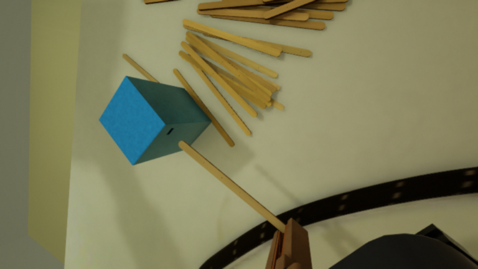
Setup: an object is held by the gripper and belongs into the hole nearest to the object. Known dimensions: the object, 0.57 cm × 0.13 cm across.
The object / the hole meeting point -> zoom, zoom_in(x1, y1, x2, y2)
zoom_in(140, 100, 240, 200)
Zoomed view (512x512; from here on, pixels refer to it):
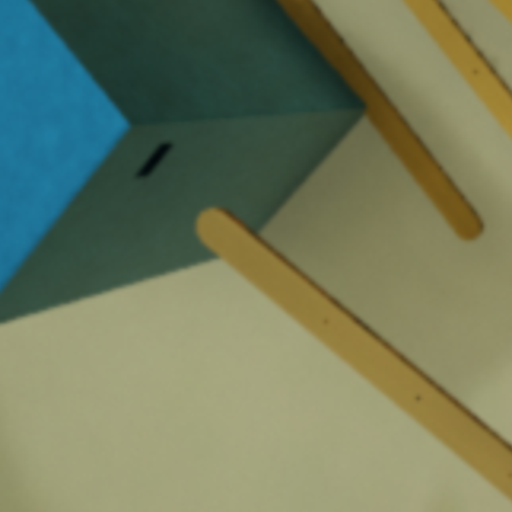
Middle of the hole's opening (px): (154,160)
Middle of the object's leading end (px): (201,215)
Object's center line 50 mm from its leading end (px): (472,440)
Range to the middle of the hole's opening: 14.8 cm
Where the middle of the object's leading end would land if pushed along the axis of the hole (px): (148,150)
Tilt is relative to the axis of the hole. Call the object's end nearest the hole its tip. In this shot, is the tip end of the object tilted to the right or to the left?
It's tilted to the left.
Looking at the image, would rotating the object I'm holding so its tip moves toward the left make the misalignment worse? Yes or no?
Yes
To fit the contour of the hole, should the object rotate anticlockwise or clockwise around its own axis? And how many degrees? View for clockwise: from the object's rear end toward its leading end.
Can't tell exactly from this view: probably between 6° clockwise and 30° anticlockwise. I'd look again from closer, or from another side.
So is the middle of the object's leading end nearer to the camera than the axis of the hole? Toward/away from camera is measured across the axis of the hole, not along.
Yes
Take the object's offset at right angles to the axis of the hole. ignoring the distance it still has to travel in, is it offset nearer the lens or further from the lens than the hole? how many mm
nearer the lens, 4.2 mm
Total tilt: 10°
